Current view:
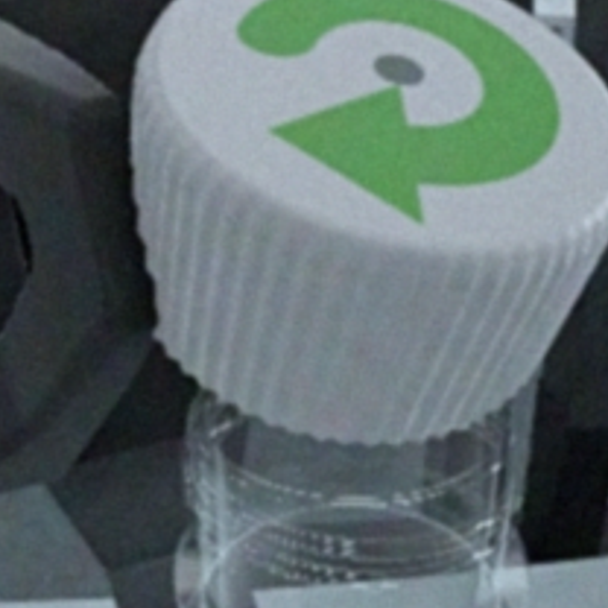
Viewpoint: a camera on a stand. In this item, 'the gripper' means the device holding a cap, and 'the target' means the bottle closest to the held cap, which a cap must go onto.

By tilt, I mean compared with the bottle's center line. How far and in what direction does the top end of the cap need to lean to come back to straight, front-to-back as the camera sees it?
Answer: 25° away from the camera
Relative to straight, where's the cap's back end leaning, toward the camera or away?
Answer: It's leaning toward the camera.
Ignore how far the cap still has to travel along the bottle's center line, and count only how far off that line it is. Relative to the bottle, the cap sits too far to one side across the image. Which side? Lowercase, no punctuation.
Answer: left
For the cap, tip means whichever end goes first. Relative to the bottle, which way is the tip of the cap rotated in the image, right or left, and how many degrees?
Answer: Left, 11 degrees
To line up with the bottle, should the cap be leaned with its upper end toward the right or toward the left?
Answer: Its upper end should be leaned toward the left.
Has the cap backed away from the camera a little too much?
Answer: No
